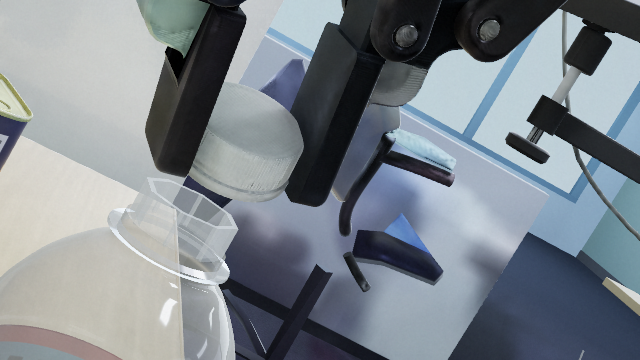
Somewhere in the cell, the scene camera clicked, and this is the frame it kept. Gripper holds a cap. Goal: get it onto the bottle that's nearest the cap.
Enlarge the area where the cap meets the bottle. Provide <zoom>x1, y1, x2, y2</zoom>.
<zoom>90, 50, 330, 290</zoom>
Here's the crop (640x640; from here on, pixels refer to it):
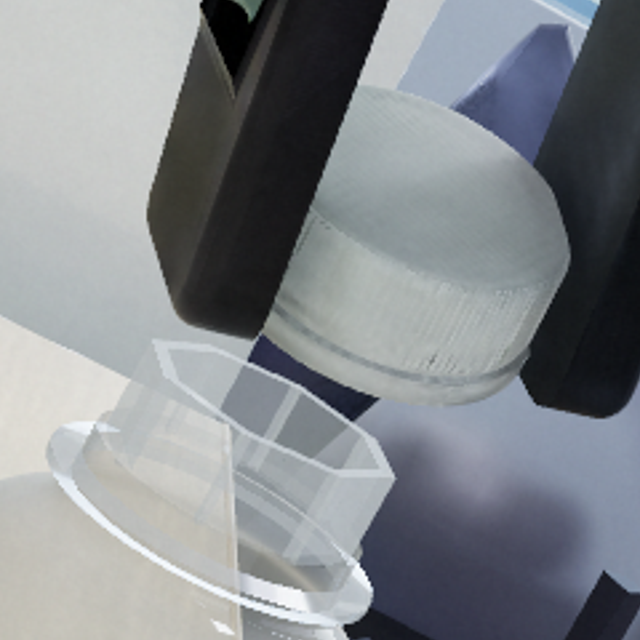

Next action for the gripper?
Tilt the cap's top 22.1° away from the viewer, pivoting on its leading end. Move the cap 2.3 mm to the left and 3.5 mm toward the viewer. Then push it straight on.
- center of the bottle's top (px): (273, 408)
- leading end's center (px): (370, 291)
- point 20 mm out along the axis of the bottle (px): (386, 205)
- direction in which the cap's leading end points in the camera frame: [-0.43, 0.73, 0.52]
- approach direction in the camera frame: [-0.49, 0.85, 0.16]
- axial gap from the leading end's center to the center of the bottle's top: 12.2 mm
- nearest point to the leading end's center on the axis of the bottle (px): (342, 285)
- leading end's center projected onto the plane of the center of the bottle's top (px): (302, 413)
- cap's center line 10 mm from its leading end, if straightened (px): (426, 190)
